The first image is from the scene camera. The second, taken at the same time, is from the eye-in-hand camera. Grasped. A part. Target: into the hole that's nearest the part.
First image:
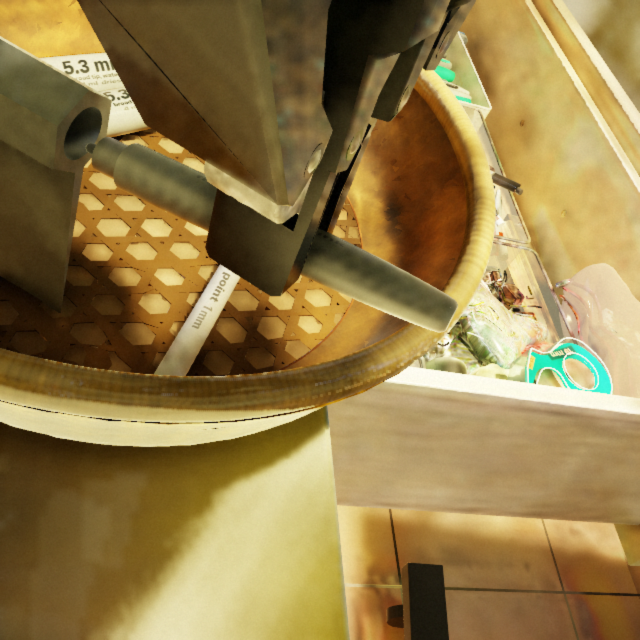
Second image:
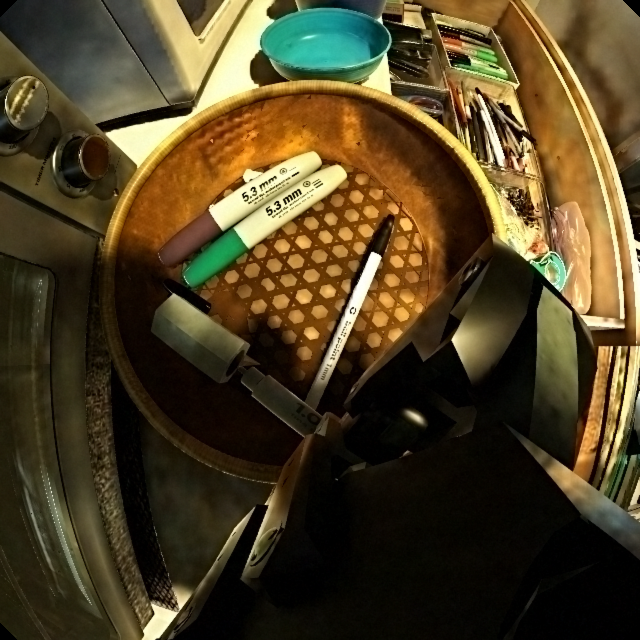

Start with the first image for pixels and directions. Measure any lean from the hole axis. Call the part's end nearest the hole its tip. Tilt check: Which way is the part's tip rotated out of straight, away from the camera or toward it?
The tip is rotated 9.5° away from the camera.
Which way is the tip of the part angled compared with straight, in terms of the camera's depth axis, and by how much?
Away from the camera, 9.5°
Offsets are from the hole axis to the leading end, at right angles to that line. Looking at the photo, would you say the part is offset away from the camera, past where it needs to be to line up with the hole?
Yes
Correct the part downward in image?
No
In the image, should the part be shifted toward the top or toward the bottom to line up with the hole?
Toward the top
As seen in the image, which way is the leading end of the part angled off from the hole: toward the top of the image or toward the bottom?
bottom
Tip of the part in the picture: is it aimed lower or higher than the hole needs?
lower
